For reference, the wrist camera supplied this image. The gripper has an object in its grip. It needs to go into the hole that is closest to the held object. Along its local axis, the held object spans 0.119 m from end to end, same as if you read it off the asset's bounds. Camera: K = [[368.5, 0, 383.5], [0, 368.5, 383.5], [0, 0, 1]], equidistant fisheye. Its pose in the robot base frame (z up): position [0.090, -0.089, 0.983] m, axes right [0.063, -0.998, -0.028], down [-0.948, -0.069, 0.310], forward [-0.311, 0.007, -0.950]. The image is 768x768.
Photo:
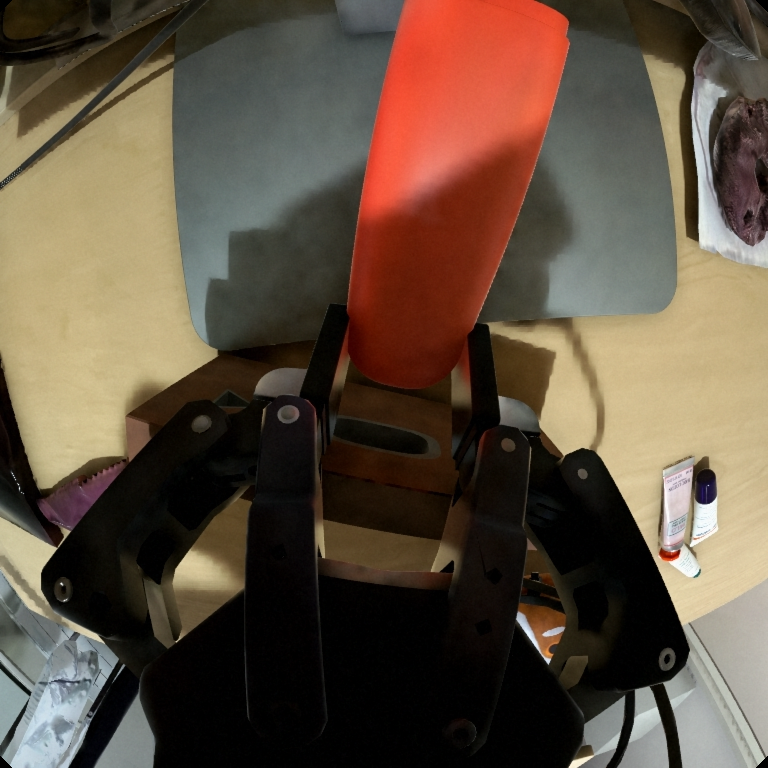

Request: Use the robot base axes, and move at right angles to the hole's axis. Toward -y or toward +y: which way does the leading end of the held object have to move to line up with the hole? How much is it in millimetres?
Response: -y, 0.1 mm
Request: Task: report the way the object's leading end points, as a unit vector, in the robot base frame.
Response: [-0.95, 0.16, -0.28]
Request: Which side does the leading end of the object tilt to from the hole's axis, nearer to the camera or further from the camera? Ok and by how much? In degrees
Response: further, 16 deg
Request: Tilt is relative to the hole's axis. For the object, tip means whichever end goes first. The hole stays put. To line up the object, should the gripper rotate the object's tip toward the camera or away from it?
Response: Rotate the tip 16° toward the camera.
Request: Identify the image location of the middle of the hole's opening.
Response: (379, 435)
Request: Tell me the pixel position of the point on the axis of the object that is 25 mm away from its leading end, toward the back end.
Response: (411, 311)
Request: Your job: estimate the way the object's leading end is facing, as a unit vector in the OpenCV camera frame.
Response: [-0.21, 0.80, 0.56]
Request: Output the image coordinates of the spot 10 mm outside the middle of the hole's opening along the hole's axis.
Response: (385, 409)
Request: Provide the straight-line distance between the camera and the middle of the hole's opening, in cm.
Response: 12.8 cm
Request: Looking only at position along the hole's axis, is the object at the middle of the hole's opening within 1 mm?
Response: no
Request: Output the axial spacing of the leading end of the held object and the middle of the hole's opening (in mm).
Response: 20.8 mm
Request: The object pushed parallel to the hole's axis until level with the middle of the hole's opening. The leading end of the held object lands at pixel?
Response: (378, 436)
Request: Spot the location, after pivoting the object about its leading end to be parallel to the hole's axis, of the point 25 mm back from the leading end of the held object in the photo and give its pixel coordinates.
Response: (412, 306)
